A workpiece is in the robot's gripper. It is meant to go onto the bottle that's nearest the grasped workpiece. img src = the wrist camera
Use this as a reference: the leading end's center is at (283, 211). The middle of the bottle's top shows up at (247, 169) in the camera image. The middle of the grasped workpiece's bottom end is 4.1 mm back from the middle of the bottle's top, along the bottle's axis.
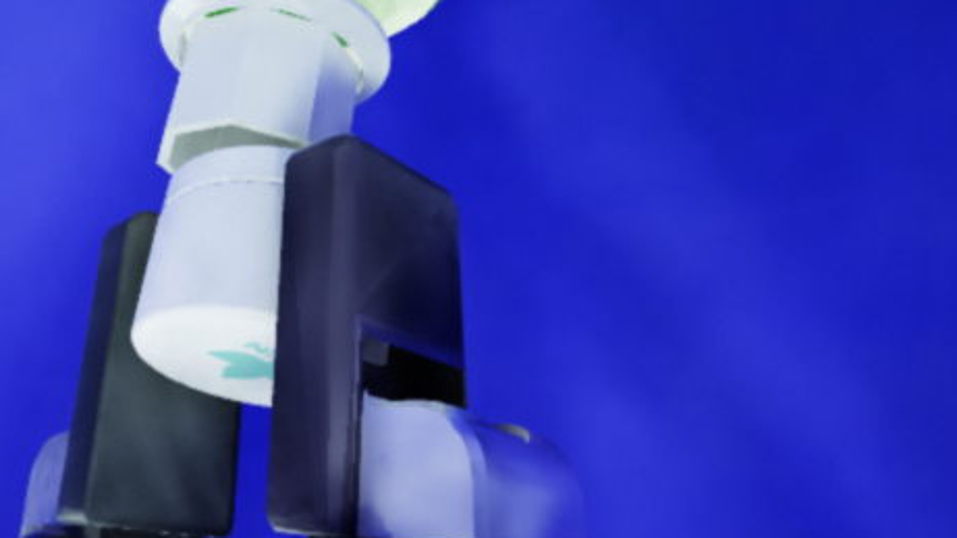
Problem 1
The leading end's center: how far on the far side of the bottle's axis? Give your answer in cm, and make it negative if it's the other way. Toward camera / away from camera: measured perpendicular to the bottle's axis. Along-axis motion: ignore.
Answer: 0.13
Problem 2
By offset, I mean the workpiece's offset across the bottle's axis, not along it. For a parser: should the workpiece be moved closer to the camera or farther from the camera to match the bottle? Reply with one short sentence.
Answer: It should be moved closer to the camera.
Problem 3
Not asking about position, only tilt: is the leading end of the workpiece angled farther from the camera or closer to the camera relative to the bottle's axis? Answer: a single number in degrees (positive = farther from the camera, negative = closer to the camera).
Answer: 5
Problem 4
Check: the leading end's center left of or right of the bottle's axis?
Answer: Right
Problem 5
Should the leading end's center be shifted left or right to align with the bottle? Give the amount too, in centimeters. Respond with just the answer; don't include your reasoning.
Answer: Left, 0.56 cm
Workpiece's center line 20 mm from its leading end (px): (258, 362)
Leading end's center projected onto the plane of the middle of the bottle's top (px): (288, 183)
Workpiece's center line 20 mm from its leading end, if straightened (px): (255, 365)
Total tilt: 5°
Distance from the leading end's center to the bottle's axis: 0.58 cm
